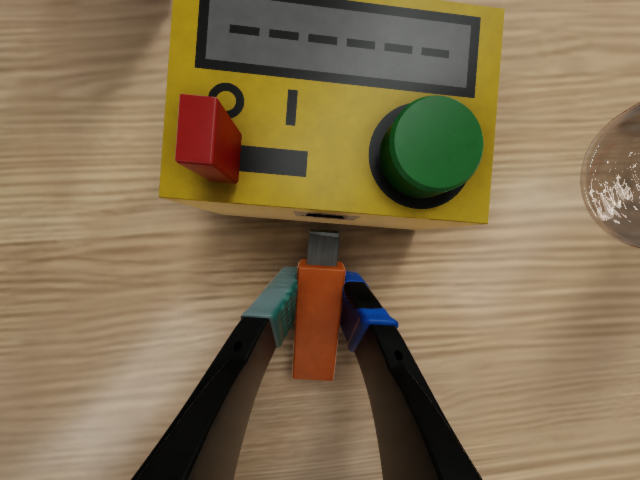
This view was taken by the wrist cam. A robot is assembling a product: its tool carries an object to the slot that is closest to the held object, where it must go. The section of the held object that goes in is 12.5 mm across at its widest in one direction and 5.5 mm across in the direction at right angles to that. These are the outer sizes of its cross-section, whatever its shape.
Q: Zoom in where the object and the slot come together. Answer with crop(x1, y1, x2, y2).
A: crop(240, 190, 400, 350)
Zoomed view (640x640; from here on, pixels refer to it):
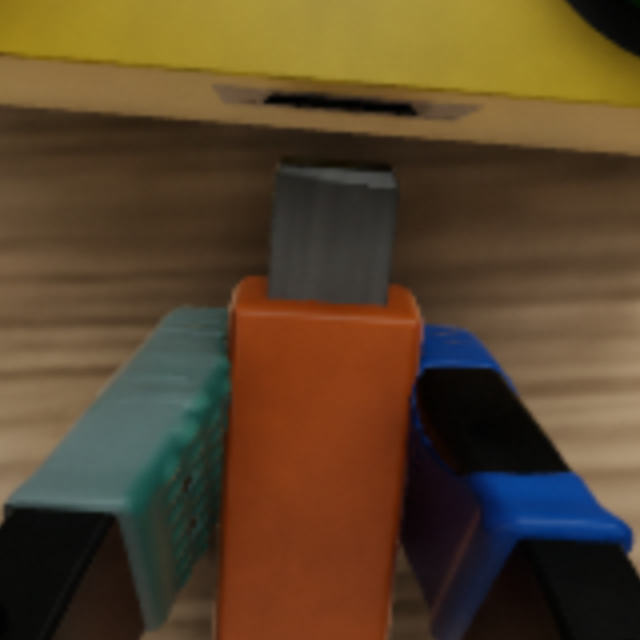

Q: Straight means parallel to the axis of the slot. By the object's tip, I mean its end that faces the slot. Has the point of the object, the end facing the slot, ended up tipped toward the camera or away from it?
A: Toward the camera

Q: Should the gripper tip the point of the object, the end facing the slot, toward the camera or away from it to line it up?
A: Away from it
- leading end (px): [337, 163]

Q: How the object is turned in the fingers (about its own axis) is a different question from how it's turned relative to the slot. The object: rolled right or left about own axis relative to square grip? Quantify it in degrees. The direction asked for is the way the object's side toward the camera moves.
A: 0°
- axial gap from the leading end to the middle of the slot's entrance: 5.4 mm
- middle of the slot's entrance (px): [343, 104]
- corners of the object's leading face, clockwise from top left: [276, 153], [396, 161], [401, 173], [273, 164]
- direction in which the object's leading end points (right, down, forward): [0.07, -0.96, -0.25]

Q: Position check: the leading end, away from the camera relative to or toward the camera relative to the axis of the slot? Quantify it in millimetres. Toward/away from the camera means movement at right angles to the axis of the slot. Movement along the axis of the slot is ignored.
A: Can't tell exactly from this view: probably between 2.0 mm away and 16.0 mm away. A closer look or another angle would help.

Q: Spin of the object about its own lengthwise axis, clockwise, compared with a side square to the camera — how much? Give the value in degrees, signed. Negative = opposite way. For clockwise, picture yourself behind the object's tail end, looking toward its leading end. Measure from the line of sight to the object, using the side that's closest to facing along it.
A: 2
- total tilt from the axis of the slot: 14°
